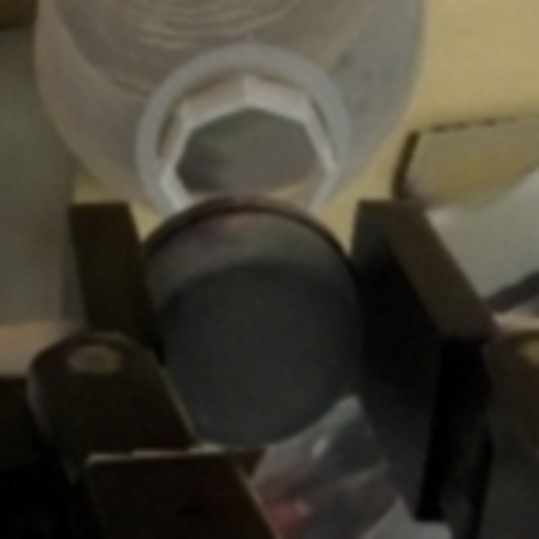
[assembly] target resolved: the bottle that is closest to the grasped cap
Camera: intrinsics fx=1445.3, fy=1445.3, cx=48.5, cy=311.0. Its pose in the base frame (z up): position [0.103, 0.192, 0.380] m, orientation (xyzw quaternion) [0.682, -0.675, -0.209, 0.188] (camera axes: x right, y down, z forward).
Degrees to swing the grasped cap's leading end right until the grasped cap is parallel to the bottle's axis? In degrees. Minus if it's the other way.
5.6
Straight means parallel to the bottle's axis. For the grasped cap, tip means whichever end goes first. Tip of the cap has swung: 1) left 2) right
1
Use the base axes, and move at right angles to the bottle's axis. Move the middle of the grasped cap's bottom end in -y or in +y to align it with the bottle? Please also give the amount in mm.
4.5 mm -y
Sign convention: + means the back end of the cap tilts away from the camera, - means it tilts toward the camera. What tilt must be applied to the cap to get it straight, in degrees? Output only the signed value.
+3.9
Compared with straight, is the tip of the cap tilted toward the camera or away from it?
The tip is tilted 3.9° away from the camera.
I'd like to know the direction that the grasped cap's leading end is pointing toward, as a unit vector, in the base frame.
[-0.09, 0.08, -0.99]
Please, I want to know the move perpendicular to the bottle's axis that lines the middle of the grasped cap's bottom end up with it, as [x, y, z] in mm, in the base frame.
[0.1, -4.5, 0.0]
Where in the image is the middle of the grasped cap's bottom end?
x=235, y=310
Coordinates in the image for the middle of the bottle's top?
x=248, y=176
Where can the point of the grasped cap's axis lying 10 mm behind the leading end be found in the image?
x=249, y=350
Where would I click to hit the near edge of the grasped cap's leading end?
x=215, y=197
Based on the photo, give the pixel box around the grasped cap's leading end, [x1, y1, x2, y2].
[113, 195, 356, 416]
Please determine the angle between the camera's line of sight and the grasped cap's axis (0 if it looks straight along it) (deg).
29.4
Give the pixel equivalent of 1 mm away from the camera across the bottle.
6.3
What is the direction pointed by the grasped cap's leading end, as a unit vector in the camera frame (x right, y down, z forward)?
[-0.05, -0.46, 0.88]
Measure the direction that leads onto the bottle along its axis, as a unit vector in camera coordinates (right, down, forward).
[0.03, -0.54, 0.84]
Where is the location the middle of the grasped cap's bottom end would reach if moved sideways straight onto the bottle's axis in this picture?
x=272, y=310
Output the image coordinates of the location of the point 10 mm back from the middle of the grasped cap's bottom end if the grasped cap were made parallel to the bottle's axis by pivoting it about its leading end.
x=241, y=357
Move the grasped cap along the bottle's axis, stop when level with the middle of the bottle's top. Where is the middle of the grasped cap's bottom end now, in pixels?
x=215, y=176
